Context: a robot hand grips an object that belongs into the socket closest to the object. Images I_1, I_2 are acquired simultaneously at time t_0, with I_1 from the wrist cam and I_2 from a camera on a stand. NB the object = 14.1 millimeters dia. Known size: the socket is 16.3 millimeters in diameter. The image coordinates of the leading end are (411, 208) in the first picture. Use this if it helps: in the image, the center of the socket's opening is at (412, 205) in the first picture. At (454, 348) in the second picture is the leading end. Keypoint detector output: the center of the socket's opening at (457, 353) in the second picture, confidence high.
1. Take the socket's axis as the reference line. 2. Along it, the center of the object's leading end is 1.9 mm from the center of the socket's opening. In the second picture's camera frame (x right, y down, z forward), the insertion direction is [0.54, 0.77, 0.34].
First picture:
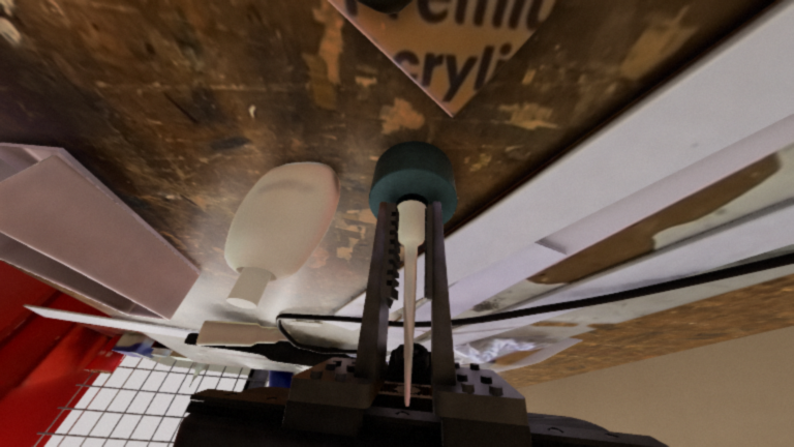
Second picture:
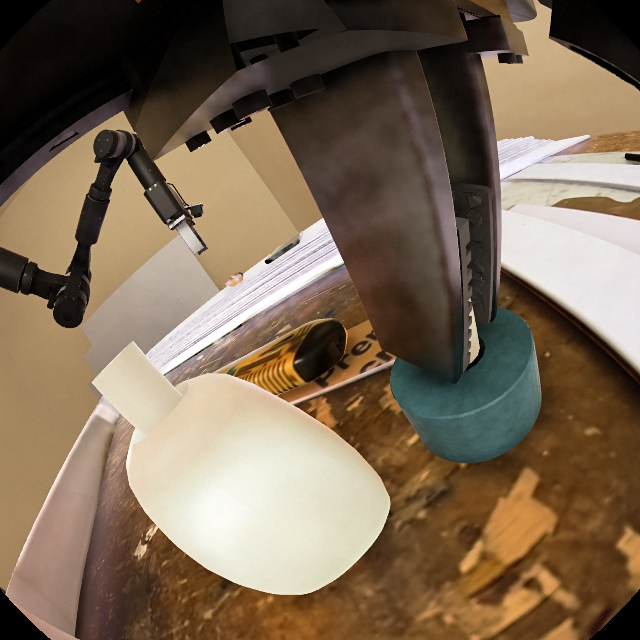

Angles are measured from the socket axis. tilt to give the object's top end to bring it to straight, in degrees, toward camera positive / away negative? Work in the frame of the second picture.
-10°

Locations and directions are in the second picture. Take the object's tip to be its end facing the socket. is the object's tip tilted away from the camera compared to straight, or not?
yes

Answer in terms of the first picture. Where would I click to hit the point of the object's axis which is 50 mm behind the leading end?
(409, 316)

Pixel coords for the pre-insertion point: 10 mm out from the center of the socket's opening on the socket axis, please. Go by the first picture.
(411, 220)

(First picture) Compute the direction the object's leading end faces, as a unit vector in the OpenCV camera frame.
[0.05, -0.88, 0.47]

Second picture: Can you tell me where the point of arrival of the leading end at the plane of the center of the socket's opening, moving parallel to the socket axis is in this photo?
(456, 353)

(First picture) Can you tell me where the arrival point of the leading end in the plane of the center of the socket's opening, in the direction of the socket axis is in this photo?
(411, 205)

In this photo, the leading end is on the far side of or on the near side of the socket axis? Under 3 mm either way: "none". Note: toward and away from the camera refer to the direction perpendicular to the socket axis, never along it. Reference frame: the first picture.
none

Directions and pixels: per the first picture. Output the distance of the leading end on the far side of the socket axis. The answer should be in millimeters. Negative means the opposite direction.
0
